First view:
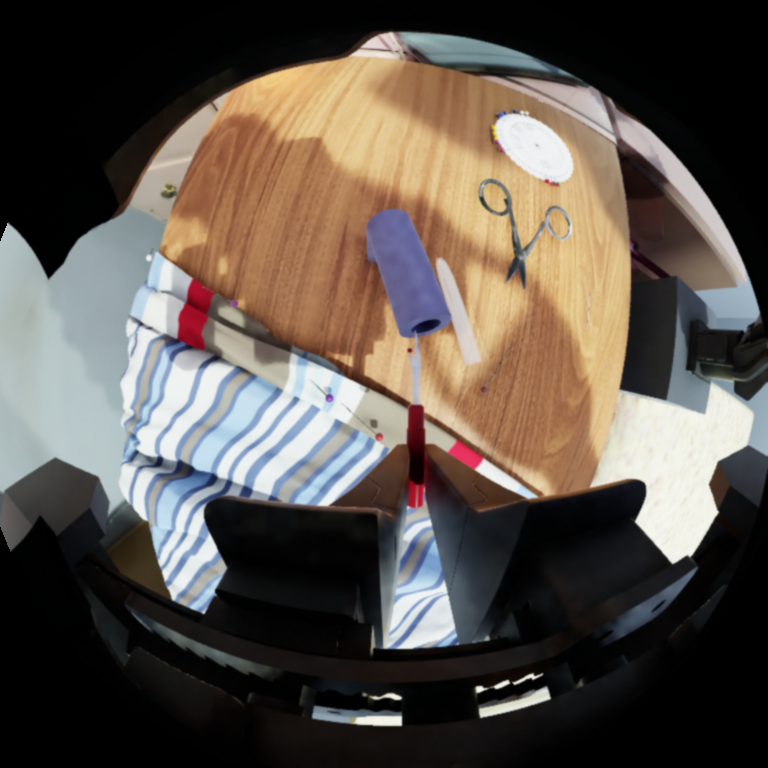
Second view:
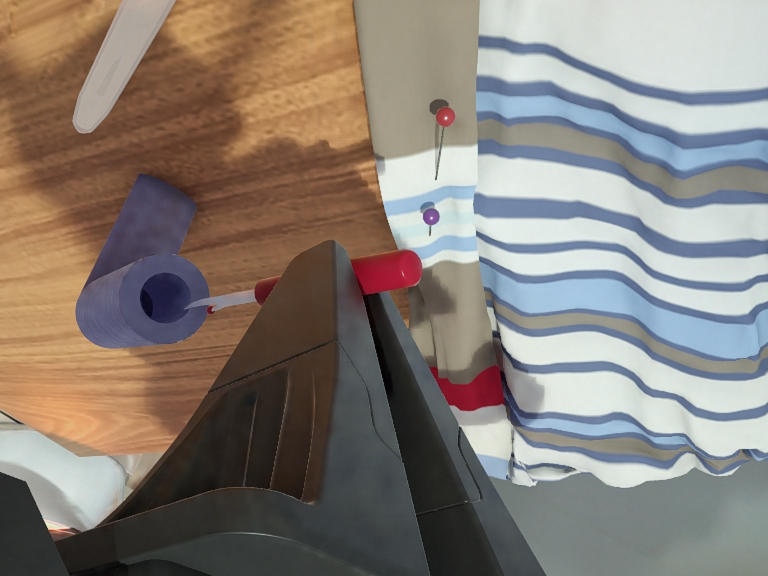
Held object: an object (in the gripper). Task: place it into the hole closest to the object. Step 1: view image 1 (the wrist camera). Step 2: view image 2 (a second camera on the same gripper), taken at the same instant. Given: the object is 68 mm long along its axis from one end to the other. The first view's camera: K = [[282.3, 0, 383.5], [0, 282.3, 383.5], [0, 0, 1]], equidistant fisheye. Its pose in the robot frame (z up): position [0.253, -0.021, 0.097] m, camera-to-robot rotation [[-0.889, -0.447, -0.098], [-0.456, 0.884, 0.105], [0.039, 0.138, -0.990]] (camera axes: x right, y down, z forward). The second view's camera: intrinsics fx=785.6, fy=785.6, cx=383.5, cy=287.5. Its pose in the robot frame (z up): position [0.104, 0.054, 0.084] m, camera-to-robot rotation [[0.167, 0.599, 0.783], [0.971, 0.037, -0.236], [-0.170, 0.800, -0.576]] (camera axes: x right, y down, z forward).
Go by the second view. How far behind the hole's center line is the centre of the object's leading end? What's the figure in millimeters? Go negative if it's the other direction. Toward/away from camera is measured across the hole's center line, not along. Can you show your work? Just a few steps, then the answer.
The second view: leading end at (183, 307), hole at (166, 298)
The first view: leading end at (415, 330), hole at (425, 326)
Let g be the gap along the axis, d the offset away from the second view's camera, and s the offset downward in the second view
s ≈ 3.1 mm
In the second view it looks 3.1 mm out along the axis: 0.28 g + 0.96 d - 0.03 s = 3.1
In the first view it looks 0.3 mm out along the axis: 0.94 g + 0.17 d - 0.3 s = 0.3
Solving: g = 0.7 mm, d = 3.1 mm
So: 3.1

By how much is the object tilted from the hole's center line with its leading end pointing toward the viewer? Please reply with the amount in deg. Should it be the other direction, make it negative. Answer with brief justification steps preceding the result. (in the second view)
Leading end at (183, 307)
50 mm back along its center line: (338, 279)
If it were straight, that would be at (268, 289)
The difference has a component of 76.8 px away from the viewer
At about 4.93 px/mm, that's 76.8 / 4.93 = 15.6 mm
Its back end leans asin(15.6 / 50) = 18° that way, so its leading end points toward the viewer
So: 18

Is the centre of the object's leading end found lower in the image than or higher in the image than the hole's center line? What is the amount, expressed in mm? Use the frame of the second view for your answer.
lower, 3.1 mm
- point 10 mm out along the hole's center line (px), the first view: (433, 350)
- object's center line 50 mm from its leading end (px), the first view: (416, 462)
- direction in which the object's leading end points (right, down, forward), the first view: [-0.01, -1.00, 0.01]
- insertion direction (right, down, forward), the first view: [-0.26, -0.95, 0.19]
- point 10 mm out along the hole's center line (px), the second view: (179, 294)
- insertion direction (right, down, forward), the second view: [-0.52, 0.09, 0.85]
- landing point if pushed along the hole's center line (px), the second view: (182, 307)
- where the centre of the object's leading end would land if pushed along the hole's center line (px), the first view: (414, 329)
